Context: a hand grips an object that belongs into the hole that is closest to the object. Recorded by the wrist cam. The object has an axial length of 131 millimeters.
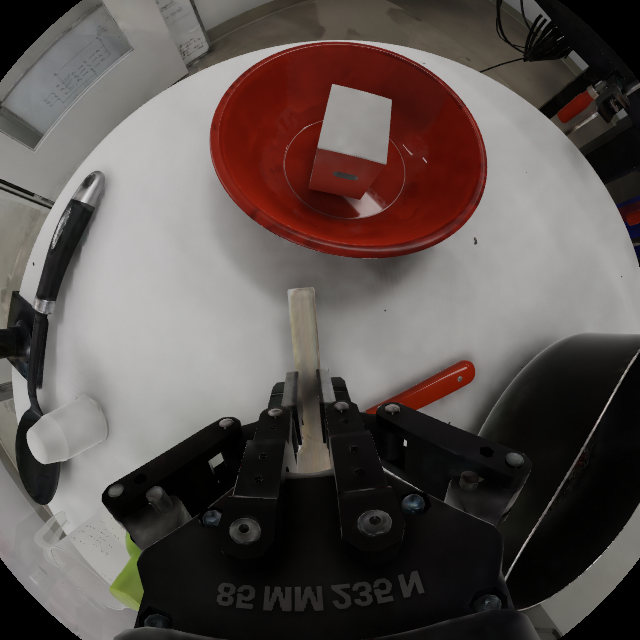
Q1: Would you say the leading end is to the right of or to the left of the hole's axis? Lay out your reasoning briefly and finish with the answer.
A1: Leading end at (300, 288), hole at (345, 176)
Gap along the axis ≈ 69.9 mm
Pushed straight in, it lands at (323, 167)
Its miss has a component of 23.3 px to the left
Scale that way ≈ 1.76 px/mm
Offset = 23.3 / 1.76 = 13.2 mm
So: Left
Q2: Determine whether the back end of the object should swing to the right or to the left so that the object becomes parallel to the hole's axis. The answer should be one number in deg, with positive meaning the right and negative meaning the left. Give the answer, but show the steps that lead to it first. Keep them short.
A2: Leading end at (300, 288)
50 mm back along its center line: (309, 384)
If it were straight, that would be at (285, 383)
The difference has a component of 23.9 px to the right
At about 1.92 px/mm, that's 23.9 / 1.92 = 12.4 mm
Its back end leans asin(12.4 / 50) = 14° that way, so its leading end points to the left
So: -14
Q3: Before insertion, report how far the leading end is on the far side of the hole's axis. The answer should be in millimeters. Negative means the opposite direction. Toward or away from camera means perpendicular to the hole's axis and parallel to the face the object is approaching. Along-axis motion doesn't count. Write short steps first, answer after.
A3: Leading end at (300, 288), hole at (345, 176)
Gap along the axis ≈ 69.9 mm
Pushed straight in, it lands at (323, 167)
Its miss has a component of 4.3 px nearer to the camera
Scale that way ≈ 0.83 px/mm
Offset = 4.3 / 0.83 = 5.2 mm
So: -5.2
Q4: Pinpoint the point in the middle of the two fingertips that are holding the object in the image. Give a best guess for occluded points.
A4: (309, 386)
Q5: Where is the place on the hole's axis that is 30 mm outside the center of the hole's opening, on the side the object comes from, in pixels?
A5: (337, 222)
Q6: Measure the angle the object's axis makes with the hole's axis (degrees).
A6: 14
